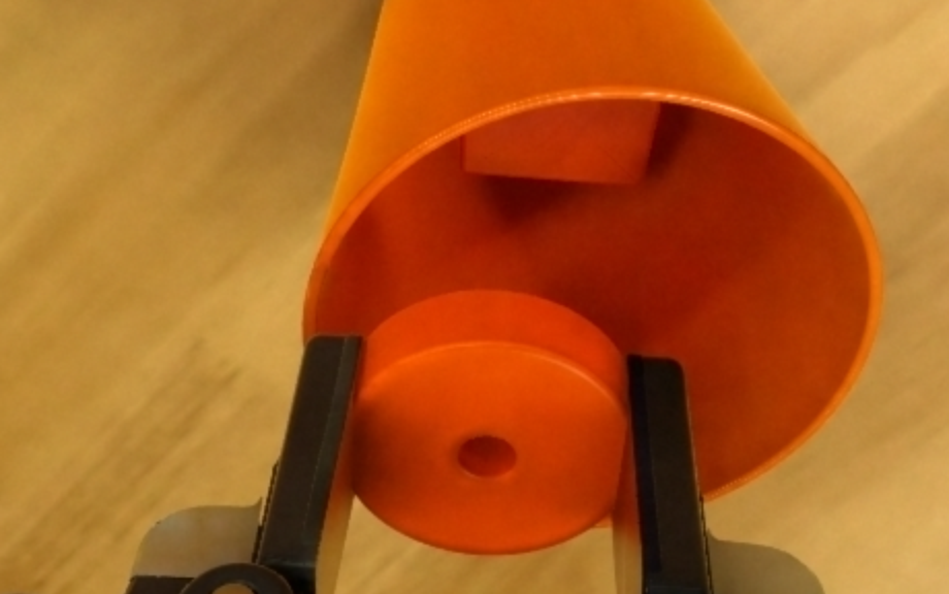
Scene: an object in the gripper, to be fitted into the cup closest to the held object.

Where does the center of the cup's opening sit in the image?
[594, 332]

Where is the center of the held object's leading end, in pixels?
[490, 397]

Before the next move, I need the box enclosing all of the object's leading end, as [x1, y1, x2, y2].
[346, 286, 633, 496]

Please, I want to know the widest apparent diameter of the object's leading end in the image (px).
287

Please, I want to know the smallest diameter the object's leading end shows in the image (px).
210

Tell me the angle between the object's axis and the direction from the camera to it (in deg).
45

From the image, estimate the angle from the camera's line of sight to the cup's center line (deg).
43

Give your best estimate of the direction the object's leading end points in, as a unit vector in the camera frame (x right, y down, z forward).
[0.03, -0.53, 0.85]

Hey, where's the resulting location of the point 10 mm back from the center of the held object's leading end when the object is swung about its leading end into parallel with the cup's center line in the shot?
[496, 457]

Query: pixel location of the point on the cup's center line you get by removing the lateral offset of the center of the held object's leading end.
[607, 395]

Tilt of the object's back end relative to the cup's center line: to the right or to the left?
Left

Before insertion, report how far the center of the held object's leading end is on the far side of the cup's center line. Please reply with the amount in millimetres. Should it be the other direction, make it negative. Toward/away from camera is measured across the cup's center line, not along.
-2.6

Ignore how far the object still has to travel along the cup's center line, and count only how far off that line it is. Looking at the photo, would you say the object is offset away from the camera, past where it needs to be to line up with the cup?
No
